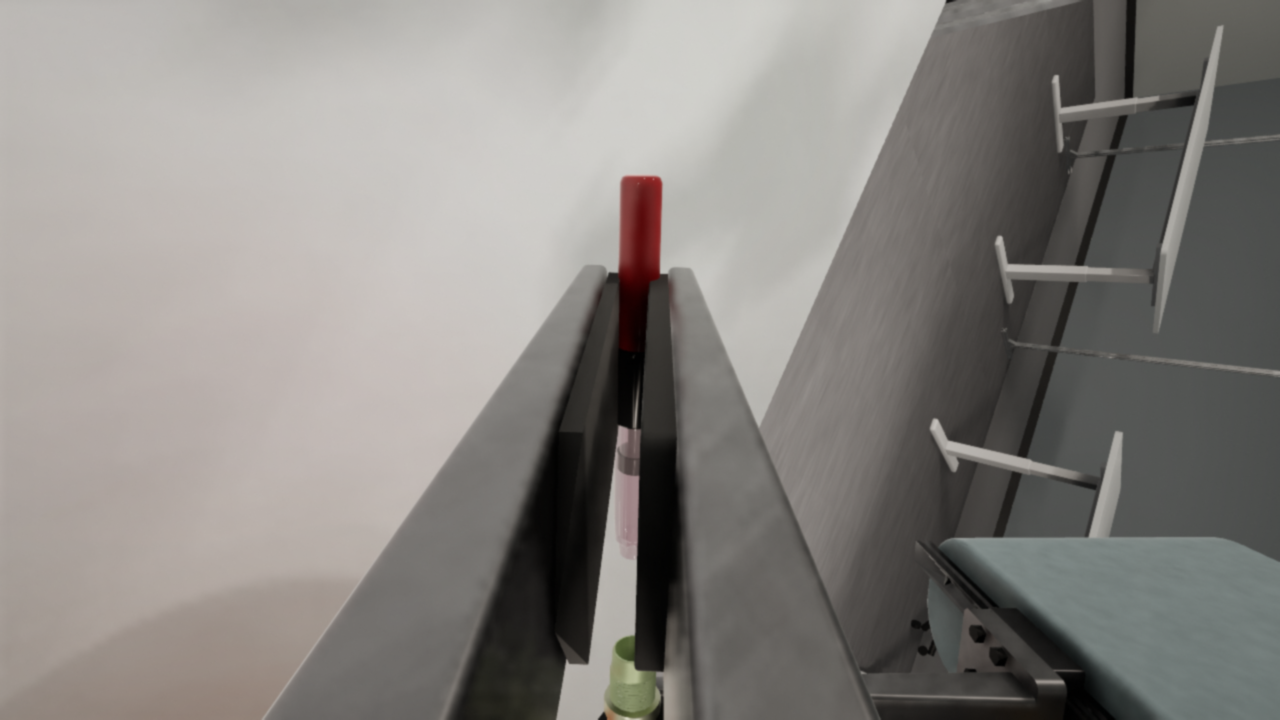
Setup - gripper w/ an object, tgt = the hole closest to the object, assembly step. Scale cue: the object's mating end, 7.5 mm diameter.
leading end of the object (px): (632, 550)
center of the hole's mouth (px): (633, 648)
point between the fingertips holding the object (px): (635, 349)
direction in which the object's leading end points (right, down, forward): [-0.02, 0.93, 0.38]
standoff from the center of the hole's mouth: 17.3 mm
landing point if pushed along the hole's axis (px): (630, 628)

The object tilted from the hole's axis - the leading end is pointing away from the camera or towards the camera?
away

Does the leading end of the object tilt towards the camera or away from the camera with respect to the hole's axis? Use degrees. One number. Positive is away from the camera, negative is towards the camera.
13

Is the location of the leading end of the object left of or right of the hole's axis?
left

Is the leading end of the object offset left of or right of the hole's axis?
left

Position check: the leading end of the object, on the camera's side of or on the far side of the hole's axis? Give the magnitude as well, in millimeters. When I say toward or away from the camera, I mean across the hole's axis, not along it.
far side, 6.0 mm

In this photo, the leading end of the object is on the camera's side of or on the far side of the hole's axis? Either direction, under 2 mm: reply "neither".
far side

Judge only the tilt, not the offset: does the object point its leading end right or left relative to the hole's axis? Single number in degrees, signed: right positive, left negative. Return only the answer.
0
